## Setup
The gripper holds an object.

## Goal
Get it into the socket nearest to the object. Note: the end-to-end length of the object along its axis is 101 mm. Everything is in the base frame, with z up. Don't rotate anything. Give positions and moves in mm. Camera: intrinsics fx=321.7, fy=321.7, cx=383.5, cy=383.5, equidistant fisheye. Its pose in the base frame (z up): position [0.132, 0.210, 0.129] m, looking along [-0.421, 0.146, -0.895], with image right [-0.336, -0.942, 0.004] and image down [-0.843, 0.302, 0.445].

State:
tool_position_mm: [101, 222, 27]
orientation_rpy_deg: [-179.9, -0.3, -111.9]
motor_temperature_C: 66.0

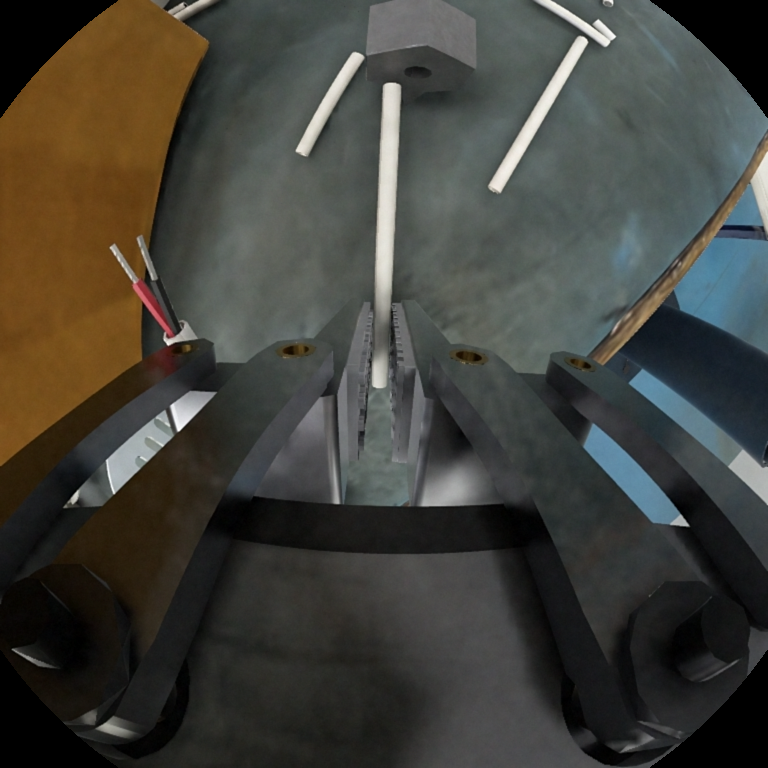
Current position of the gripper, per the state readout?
[101, 222, 27]
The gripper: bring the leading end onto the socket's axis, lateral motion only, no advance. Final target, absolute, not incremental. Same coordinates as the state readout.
[98, 215, 31]
